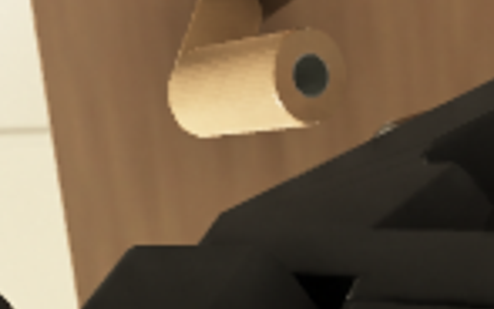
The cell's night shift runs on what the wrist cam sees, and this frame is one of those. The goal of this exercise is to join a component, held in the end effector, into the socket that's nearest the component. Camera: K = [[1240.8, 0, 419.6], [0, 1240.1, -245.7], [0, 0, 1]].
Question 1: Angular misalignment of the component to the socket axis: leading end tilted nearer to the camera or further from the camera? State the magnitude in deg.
Hard to tell from this view: probably between 11° nearer and 22° further. A closer look or another angle would help.

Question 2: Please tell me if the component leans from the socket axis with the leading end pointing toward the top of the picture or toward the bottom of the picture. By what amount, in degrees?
Hard to tell from this view: probably between 24° up and 9° down. I'd look again from closer, or from another side.

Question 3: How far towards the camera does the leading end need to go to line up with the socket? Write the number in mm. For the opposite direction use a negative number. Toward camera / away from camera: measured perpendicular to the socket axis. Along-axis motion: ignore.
9.0

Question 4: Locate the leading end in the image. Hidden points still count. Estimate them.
(373, 143)

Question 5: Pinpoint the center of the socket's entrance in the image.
(311, 75)

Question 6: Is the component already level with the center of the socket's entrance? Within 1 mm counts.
Yes

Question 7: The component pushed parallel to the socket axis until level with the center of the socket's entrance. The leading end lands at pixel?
(369, 143)

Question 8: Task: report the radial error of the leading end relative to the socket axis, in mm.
13.1
